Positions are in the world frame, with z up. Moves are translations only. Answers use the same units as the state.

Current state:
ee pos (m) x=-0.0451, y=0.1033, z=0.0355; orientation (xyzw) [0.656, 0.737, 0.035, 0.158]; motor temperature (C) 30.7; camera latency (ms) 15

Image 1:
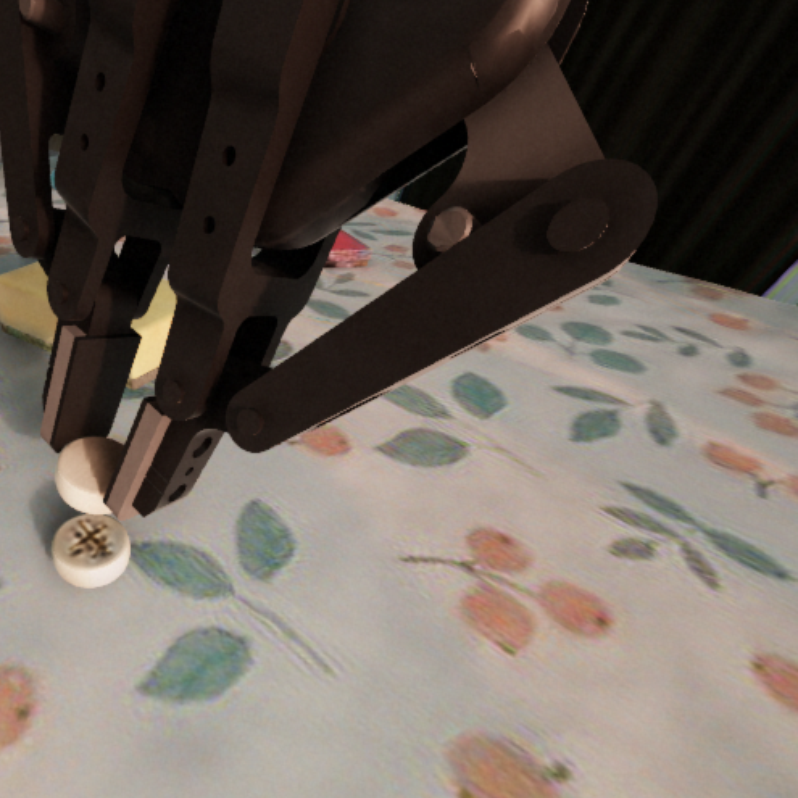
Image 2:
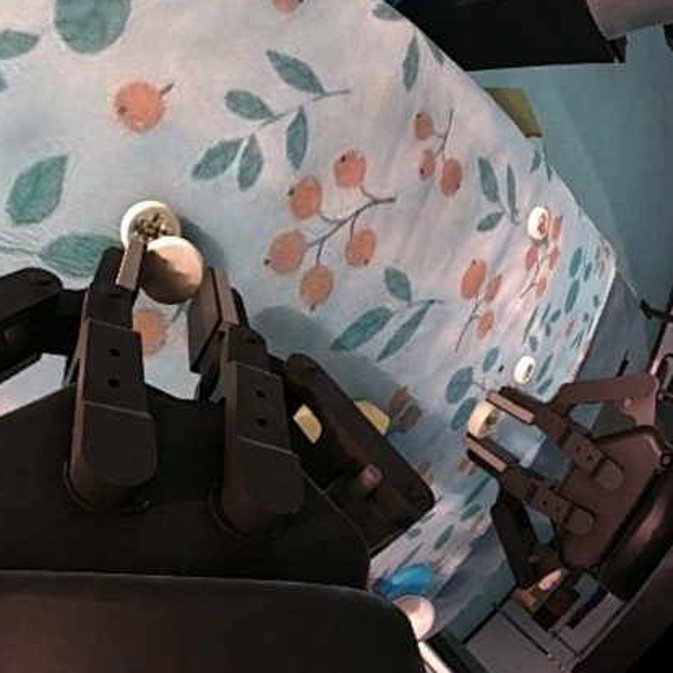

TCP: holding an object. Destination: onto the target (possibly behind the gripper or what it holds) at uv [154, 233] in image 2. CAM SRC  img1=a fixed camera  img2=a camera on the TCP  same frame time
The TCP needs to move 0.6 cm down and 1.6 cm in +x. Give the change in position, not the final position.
x=0.0160, y=0.0000, z=-0.0060
